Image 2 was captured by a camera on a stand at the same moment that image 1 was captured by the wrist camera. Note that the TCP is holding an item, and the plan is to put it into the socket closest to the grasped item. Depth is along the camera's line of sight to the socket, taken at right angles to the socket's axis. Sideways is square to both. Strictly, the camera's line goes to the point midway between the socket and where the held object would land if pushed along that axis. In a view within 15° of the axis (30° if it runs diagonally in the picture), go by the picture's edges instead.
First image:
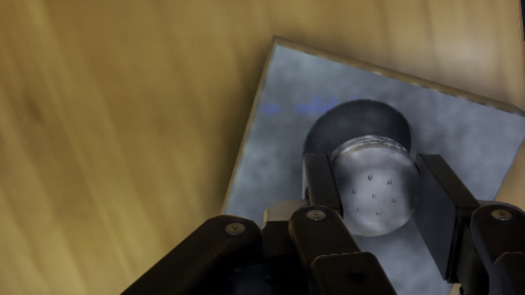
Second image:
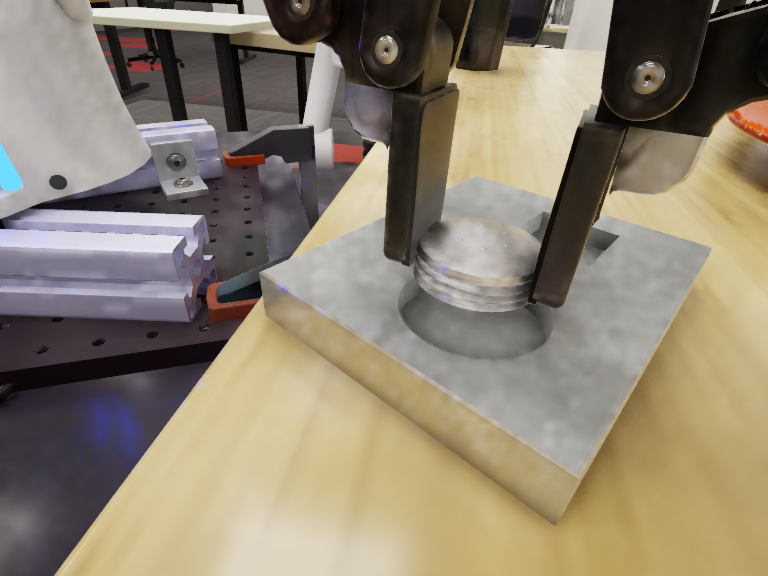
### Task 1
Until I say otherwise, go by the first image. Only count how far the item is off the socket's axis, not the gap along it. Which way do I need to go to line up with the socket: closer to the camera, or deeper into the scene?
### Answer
Closer to the camera.
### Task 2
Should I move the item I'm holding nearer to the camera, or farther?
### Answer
I should move it nearer.
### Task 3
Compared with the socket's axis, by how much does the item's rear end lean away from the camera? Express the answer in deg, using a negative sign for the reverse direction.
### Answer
0
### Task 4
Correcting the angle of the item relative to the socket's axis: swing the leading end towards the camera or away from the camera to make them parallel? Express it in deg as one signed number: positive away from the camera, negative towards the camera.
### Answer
0
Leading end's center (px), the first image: x=368, y=180
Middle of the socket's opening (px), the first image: x=359, y=154
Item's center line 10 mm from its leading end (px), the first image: x=374, y=195
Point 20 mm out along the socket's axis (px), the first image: x=372, y=180
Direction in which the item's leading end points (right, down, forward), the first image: [0.00, -0.36, 0.93]
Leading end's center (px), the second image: x=475, y=274
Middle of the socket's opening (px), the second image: x=474, y=306
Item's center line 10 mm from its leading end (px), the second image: x=482, y=238
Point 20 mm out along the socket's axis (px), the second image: x=488, y=229
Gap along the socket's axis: 4.0 mm
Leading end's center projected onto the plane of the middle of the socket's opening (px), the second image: x=472, y=288
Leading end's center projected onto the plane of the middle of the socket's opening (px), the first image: x=365, y=175
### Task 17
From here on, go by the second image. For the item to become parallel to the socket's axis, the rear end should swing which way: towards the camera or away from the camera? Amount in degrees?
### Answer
Towards, 1°
